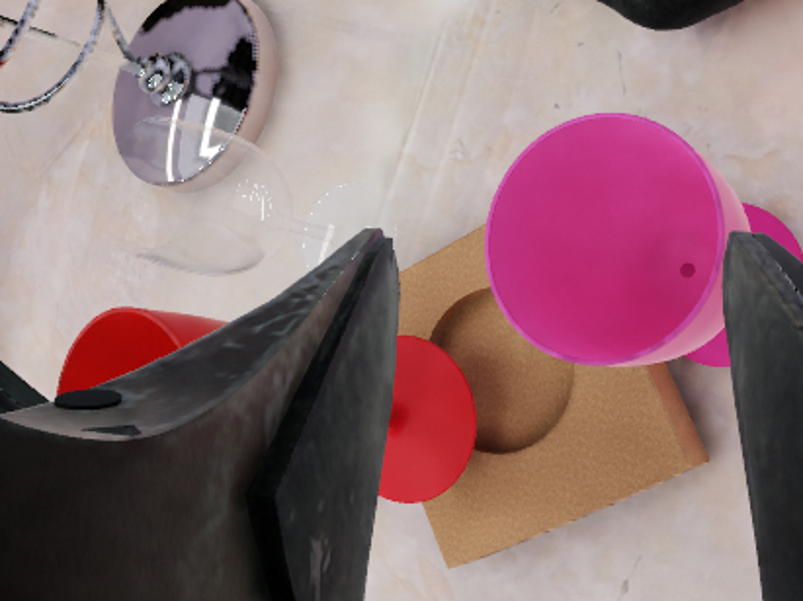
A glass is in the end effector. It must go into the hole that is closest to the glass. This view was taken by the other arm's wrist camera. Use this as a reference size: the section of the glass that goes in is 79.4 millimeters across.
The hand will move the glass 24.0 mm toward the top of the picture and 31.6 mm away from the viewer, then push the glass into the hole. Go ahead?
No. That move goes the wrong way. Tilt the glass's back end 2° toward the viewer, pivoting on its leading end. Move the glass 24.0 mm toward the top of the picture and 31.6 mm toward the viewer. Then guide it straight in.
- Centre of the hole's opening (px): [496, 370]
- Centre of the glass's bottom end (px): [403, 419]
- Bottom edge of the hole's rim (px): [496, 454]
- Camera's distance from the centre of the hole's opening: 47.3 cm
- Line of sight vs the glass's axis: 35°
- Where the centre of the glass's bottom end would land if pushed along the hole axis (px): [439, 418]
